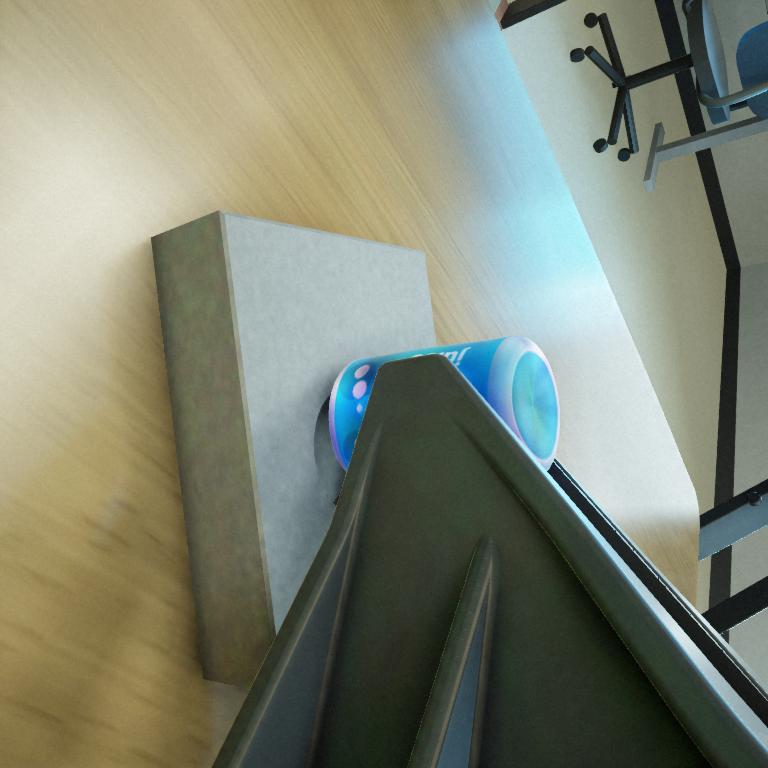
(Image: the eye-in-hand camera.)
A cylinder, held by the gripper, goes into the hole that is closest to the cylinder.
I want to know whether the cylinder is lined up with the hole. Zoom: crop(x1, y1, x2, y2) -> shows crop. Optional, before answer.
crop(180, 210, 590, 620)
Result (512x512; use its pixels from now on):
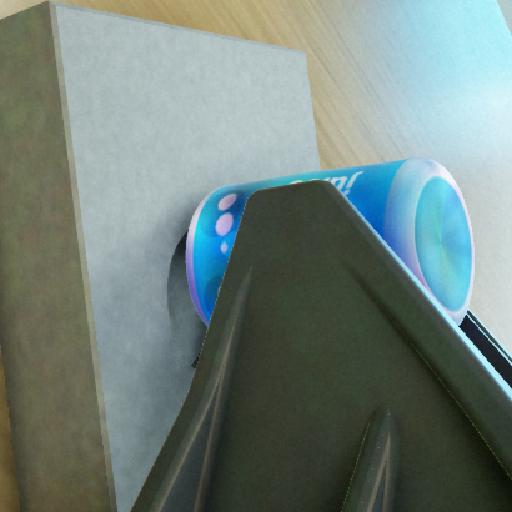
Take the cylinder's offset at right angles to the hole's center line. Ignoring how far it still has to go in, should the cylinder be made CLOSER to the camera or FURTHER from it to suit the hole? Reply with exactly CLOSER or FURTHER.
FURTHER
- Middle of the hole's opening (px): (218, 298)
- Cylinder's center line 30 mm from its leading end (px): (410, 248)
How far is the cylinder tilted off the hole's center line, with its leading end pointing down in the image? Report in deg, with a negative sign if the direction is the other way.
-1
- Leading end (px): (223, 263)
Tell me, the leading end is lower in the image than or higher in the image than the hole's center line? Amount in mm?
Higher, 5.0 mm
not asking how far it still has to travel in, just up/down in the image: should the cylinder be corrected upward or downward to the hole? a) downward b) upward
a
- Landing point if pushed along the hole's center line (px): (205, 265)
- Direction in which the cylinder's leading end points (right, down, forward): [-0.80, 0.10, 0.59]
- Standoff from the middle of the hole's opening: 3.3 mm
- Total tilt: 1°
